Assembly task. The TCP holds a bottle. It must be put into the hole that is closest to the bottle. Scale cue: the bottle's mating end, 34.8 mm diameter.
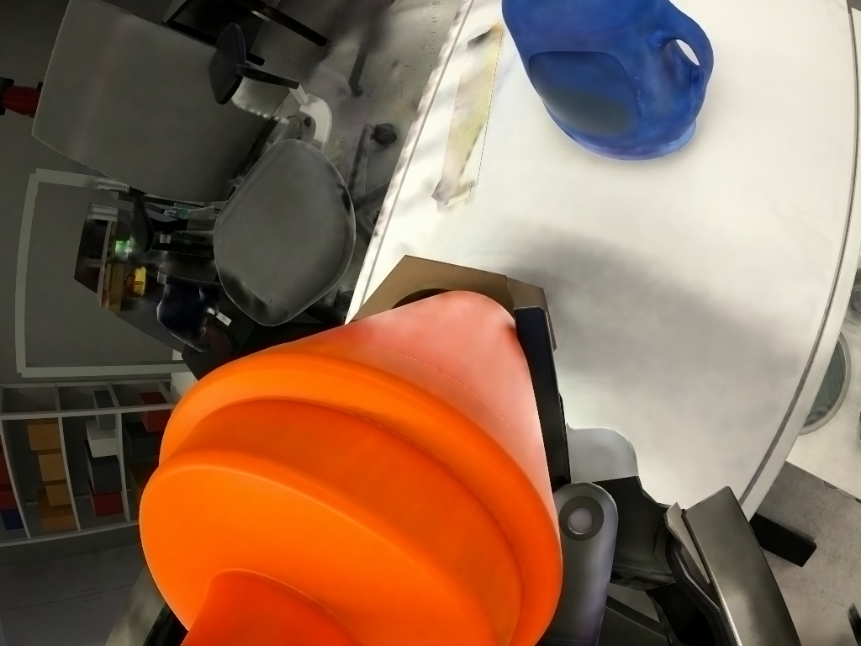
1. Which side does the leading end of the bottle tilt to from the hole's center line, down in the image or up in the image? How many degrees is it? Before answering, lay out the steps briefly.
Leading end at (461, 353)
50 mm back along its center line: (423, 417)
If it were straight, that would be at (425, 412)
The difference has a component of 5.2 px down in the image
At about 6.03 px/mm, that's 5.2 / 6.03 = 0.9 mm
Its rear end leans asin(0.9 / 50) = 1° that way, so its leading end points up in the image
Answer: 1° up

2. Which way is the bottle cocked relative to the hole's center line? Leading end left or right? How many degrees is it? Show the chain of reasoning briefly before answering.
Leading end at (461, 353)
50 mm back along its center line: (423, 417)
If it were straight, that would be at (425, 412)
The difference has a component of 1.4 px left
At about 6.34 px/mm, that's 1.4 / 6.34 = 0.2 mm
Its rear end leans asin(0.2 / 50) = 0° that way
Answer: 0°

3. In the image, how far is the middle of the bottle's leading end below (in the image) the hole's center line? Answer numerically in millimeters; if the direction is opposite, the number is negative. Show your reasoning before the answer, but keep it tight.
Leading end at (461, 353), hole at (436, 351)
Gap along the axis ≈ 6.5 mm
Pushed straight in, it lands at (463, 349)
Its miss has a component of 3.0 px up in the image
Scale that way ≈ 3.36 px/mm
Offset = 3.0 / 3.36 = 0.9 mm
Answer: -0.9
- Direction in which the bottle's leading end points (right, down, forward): [0.19, -0.12, 0.97]
